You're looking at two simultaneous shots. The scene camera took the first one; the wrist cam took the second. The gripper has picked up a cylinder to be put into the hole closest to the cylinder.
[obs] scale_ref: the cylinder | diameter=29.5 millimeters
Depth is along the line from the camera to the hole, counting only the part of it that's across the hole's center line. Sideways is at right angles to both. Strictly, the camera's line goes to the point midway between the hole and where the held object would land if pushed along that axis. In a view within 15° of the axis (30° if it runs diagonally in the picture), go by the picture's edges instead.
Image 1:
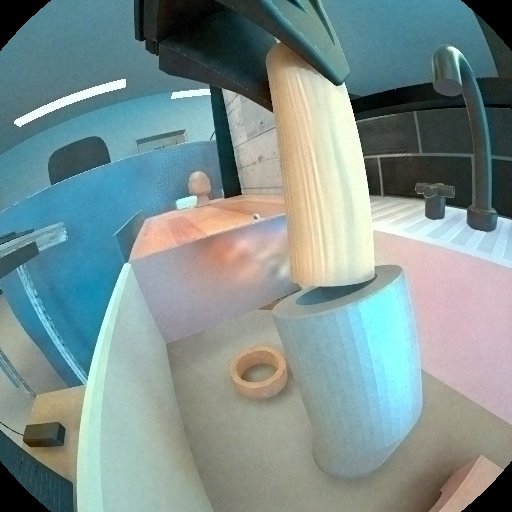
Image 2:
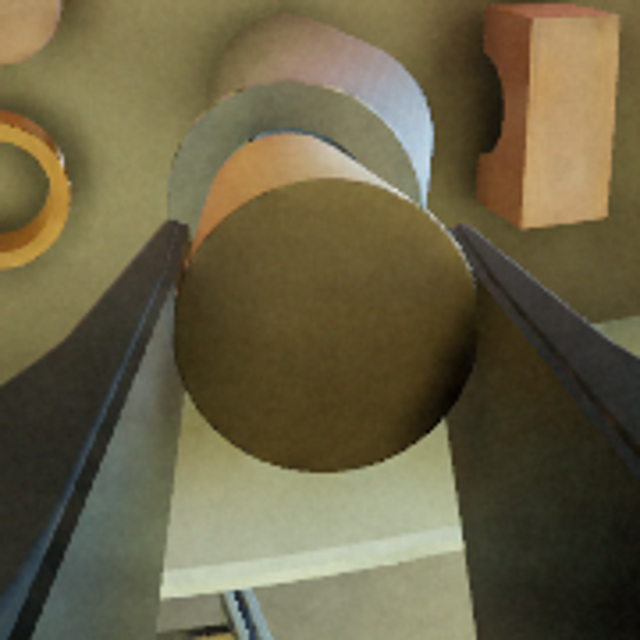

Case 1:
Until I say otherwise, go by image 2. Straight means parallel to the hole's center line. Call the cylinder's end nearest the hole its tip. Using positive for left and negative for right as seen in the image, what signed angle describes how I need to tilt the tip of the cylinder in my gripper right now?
-6°
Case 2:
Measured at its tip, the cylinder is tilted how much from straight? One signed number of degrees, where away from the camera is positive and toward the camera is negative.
+15°
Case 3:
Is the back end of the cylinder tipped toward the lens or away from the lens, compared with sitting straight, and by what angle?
Toward the lens, 15°
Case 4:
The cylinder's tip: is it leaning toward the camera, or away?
away
